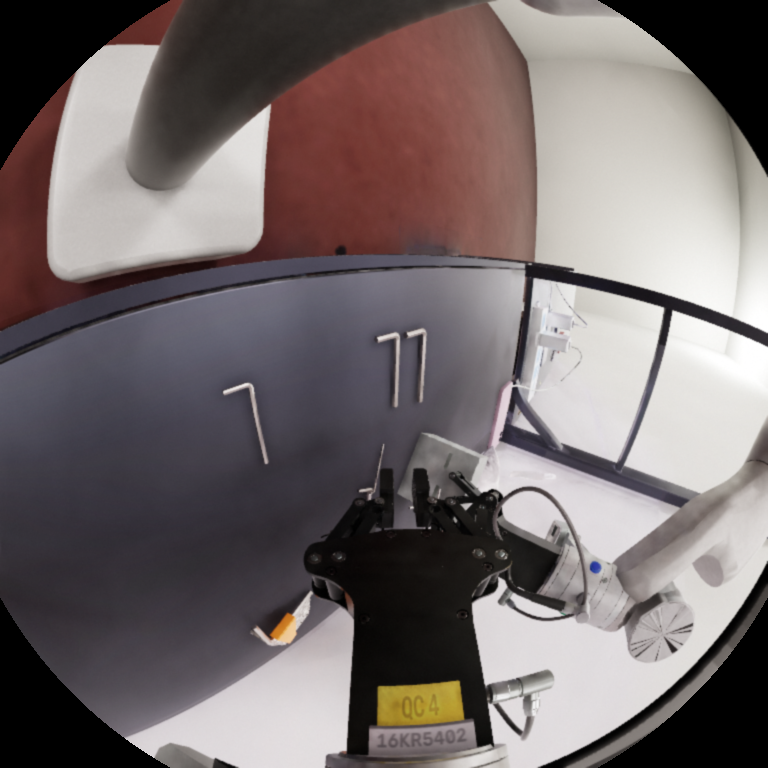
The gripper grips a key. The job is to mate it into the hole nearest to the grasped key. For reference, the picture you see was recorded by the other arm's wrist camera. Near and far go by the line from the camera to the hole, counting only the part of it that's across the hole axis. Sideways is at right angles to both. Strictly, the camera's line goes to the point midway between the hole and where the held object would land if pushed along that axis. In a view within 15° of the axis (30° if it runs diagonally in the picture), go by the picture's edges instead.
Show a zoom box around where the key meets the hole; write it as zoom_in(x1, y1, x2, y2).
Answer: zoom_in(390, 450, 490, 550)
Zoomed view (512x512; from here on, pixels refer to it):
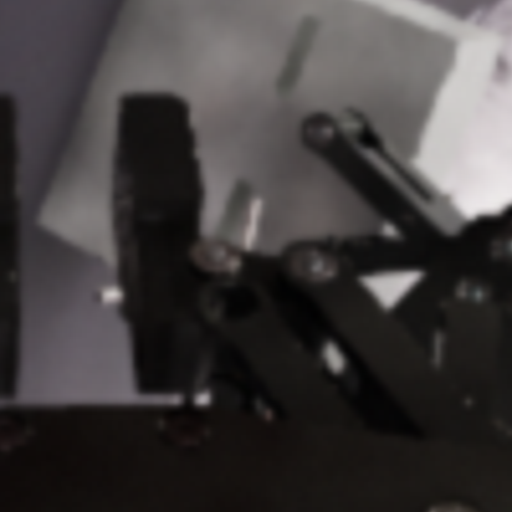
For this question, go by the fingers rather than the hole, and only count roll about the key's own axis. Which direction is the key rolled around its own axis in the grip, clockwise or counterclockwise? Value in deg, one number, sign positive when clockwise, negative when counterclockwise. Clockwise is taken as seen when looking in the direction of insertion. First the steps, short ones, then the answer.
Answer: Across its leading end, its midline runs from [242, 271] to [257, 199]
Square in the fingers, that would run from [235, 268] to [265, 202]
So it's rolled about 14° counterclockwise
So: -14
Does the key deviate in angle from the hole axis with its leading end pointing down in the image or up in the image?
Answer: Down
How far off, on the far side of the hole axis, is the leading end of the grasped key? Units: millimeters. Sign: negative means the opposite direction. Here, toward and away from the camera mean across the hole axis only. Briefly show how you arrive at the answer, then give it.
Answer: Leading end at [250, 235], hole at [229, 220]
Gap along the axis ≈ 3.1 mm
Pushed straight in, it lands at [255, 233]
Its miss has a component of 21.4 px closer to the camera
Scale that way ≈ 4.21 px/mm
Offset = 21.4 / 4.21 = 5.1 mm
So: -5.1
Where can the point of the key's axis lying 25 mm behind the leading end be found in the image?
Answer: [191, 245]
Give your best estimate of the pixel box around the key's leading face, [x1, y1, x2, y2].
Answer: [239, 198, 261, 271]
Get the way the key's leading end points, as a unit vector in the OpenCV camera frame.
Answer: [0.62, 0.23, 0.75]
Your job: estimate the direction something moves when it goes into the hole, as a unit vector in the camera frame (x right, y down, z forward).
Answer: [0.56, 0.20, 0.81]
